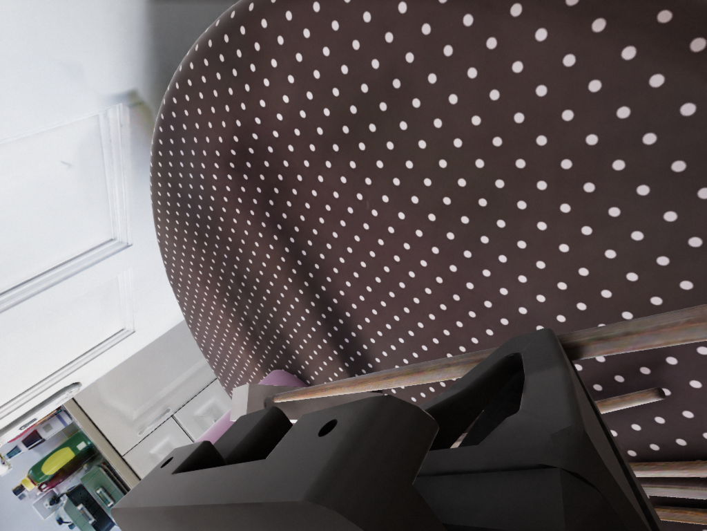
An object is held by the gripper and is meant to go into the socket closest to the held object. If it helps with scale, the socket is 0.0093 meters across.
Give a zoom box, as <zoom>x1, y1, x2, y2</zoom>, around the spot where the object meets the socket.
<zoom>240, 350, 340, 450</zoom>
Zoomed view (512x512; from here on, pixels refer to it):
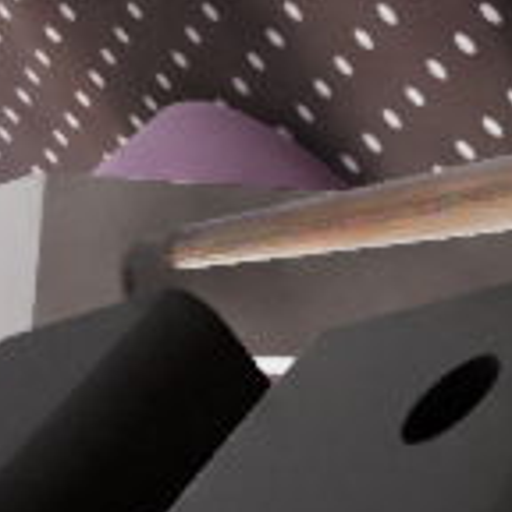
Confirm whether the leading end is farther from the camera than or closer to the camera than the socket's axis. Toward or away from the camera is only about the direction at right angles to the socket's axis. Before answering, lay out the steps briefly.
Leading end at [181, 247], socket at [156, 274]
Gap along the axis ≈ 3.9 mm
Pushed straight in, it lands at [168, 250]
Its miss has a component of 15.4 px farther from the camera
Scale that way ≈ 7.83 px/mm
Offset = 15.4 / 7.83 = 2.0 mm
Final answer: farther
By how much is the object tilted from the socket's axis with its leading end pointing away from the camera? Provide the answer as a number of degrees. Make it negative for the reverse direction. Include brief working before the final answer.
Leading end at [181, 247]
50 mm back along its center line: [394, 210]
If it were straight, that would be at [370, 206]
The difference has a component of 22.8 px farther from the camera
At about 8.65 px/mm, that's 22.8 / 8.65 = 2.6 mm
Its tail end leans asin(2.6 / 50) = 3° that way, so its leading end points closer to the camera
Final answer: -3
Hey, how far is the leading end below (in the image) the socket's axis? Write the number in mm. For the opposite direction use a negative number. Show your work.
Leading end at [181, 247], socket at [156, 274]
Gap along the axis ≈ 3.9 mm
Pushed straight in, it lands at [168, 250]
Its miss has a component of 20.6 px up in the image
Scale that way ≈ 8.49 px/mm
Offset = 20.6 / 8.49 = 2.4 mm
Final answer: -2.4
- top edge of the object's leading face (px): [178, 227]
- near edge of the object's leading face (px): [162, 251]
